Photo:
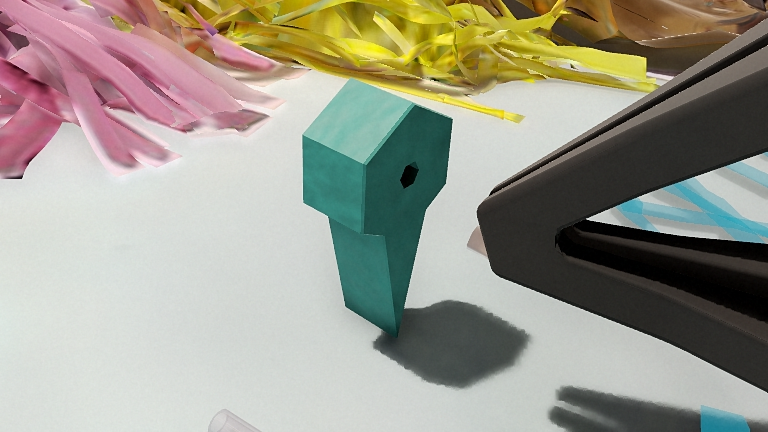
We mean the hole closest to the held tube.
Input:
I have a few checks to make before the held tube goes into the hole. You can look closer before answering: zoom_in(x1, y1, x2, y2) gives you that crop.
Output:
zoom_in(370, 130, 510, 270)
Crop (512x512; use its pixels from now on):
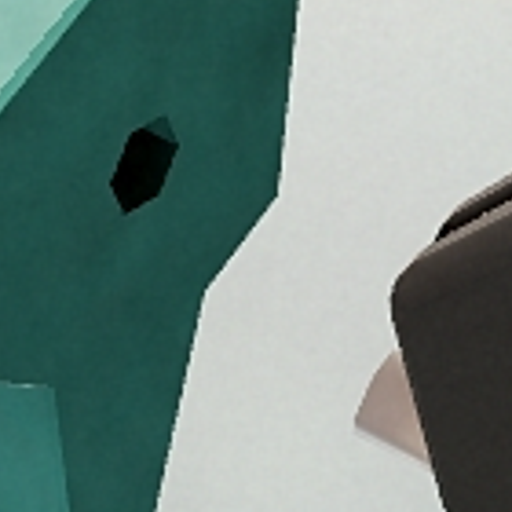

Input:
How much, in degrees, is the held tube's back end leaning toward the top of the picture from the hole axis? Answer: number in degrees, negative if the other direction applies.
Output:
-1

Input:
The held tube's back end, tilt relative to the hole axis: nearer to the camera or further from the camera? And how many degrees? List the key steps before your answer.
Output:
If it were straight, the held tube would be seen about 65° from end-on
It's seen about 82° from end-on
Its back end leans 82 - 65 = 17° further from the camera, so its leading end points nearer to the camera
=> further, 17°

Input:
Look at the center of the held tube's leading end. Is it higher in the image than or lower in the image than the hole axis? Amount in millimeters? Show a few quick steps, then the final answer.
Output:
Leading end at (372, 391), hole at (144, 164)
Gap along the axis ≈ 16.3 mm
Pushed straight in, it lands at (132, 272)
Its miss has a component of 101.9 px toward the bottom of the picture
Scale that way ≈ 18.25 px/mm
Offset = 101.9 / 18.25 = 5.6 mm
=> lower, 5.6 mm

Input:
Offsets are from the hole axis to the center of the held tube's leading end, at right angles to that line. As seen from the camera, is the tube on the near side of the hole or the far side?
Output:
far

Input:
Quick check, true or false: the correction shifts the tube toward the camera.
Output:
True
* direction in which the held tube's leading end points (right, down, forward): [-0.86, -0.44, 0.25]
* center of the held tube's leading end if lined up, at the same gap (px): (391, 280)
